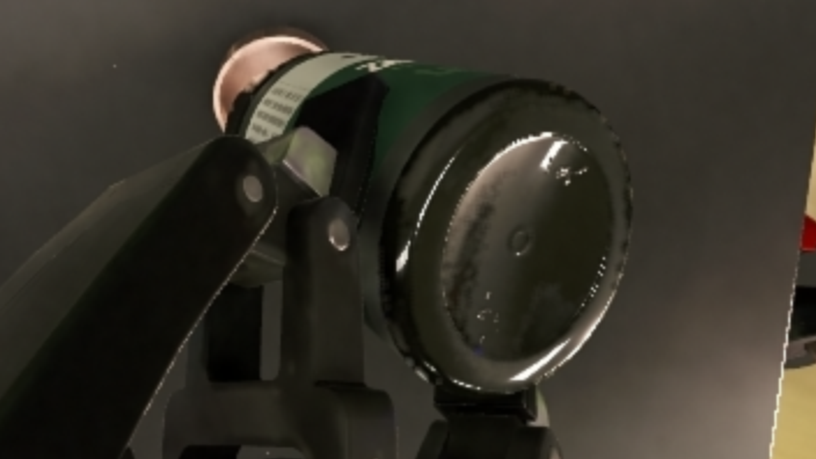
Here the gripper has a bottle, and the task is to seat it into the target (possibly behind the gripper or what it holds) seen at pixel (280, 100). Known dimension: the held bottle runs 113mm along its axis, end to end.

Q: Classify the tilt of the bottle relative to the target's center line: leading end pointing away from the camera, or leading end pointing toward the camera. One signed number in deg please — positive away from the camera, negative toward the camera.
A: +10

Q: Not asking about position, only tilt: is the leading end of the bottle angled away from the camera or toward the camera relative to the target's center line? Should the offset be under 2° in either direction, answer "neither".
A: away

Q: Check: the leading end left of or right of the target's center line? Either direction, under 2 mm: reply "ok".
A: ok

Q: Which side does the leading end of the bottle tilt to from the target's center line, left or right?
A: left

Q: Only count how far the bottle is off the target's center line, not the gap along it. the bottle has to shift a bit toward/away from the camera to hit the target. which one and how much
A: toward, 4.8 mm

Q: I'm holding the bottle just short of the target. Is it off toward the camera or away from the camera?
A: It's off away from the camera.
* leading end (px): (285, 130)
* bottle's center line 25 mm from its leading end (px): (317, 145)

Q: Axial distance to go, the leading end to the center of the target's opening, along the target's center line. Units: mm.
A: Unclear from this far: roughly 0 to 22 mm. A closer look would help.
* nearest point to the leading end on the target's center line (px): (281, 119)
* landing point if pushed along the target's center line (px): (283, 111)
